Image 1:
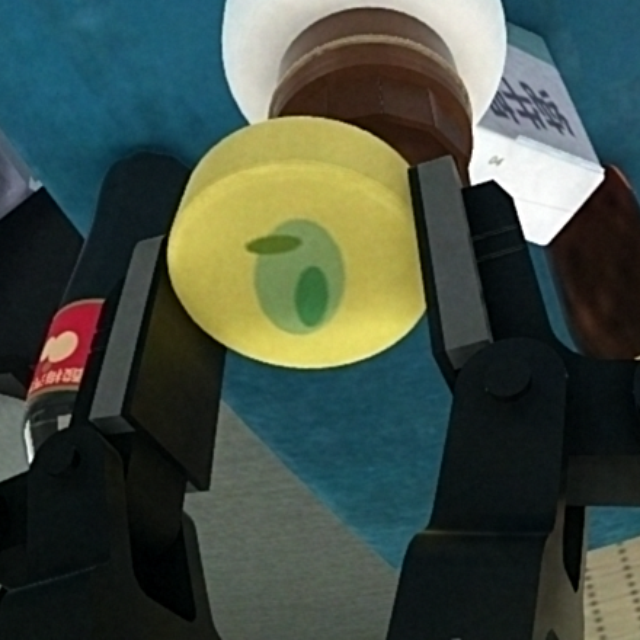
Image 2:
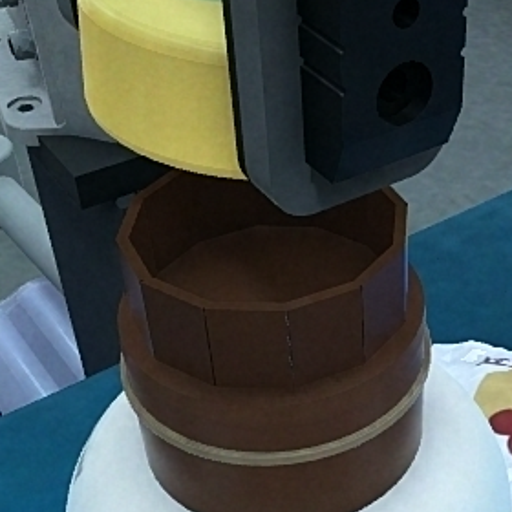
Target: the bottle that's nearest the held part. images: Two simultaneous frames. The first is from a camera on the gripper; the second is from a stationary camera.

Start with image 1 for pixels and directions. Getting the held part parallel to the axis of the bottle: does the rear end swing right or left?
Right
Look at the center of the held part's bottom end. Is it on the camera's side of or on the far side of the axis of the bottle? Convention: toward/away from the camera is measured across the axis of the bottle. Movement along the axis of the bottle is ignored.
Camera's side
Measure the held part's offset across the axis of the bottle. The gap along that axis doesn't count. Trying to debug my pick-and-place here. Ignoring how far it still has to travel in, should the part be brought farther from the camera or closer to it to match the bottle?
Farther
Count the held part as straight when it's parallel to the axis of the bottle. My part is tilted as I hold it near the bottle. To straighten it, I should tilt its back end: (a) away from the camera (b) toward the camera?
a
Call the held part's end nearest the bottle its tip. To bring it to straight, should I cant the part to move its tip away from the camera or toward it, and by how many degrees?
Tip toward the camera, 6°
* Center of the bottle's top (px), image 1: [374, 194]
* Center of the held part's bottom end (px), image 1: [306, 221]
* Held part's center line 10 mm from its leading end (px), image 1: [301, 259]
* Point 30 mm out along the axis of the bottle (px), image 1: [384, 328]
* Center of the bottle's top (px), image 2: [265, 221]
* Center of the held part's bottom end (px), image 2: [258, 105]
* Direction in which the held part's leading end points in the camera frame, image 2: [-0.12, 0.80, 0.59]
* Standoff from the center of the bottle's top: 9 mm
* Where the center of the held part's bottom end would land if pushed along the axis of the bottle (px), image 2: [264, 168]
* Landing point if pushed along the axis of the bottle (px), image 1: [307, 185]
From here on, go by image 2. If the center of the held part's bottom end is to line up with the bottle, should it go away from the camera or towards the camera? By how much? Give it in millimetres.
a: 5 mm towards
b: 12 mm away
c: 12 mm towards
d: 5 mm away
c
